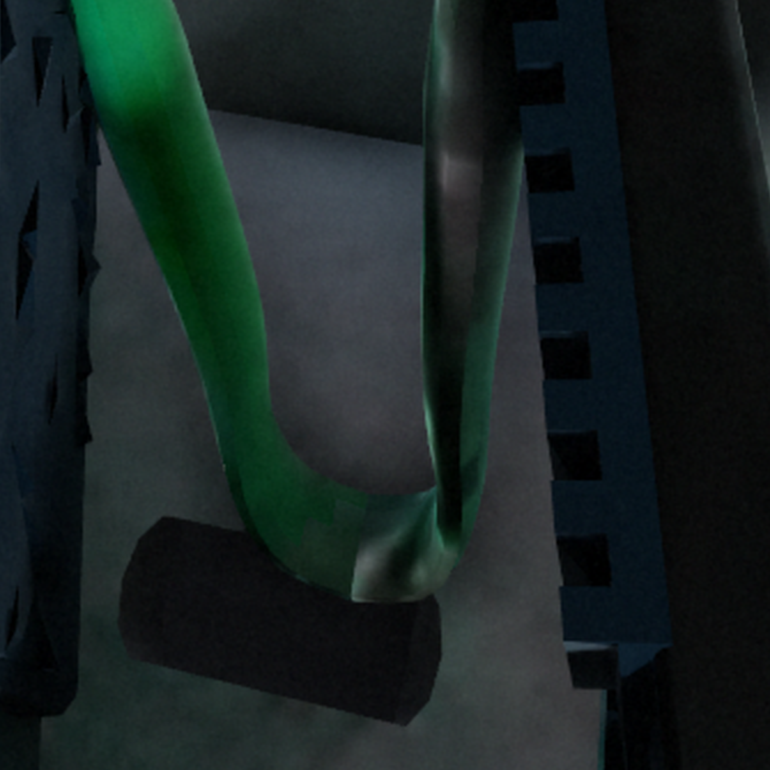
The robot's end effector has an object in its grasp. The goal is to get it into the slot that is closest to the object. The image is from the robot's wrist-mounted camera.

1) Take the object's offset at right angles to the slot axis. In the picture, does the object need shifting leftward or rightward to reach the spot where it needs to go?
It needs shifting leftward.

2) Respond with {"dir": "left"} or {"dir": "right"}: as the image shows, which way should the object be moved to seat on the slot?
{"dir": "left"}

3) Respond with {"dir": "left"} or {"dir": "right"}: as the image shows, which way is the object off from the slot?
{"dir": "right"}

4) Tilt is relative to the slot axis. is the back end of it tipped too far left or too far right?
left

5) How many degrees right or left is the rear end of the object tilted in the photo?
8° left.

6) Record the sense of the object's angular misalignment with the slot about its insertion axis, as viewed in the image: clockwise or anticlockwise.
clockwise

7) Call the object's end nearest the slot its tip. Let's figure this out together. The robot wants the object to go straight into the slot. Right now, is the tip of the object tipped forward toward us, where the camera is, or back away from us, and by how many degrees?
Back away from us, 2 degrees.

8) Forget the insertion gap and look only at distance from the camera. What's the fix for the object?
Move it toward the camera.

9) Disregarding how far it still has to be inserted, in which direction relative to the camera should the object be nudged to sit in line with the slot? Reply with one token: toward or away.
toward

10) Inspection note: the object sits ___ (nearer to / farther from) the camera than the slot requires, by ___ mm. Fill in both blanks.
Farther from, 6 mm
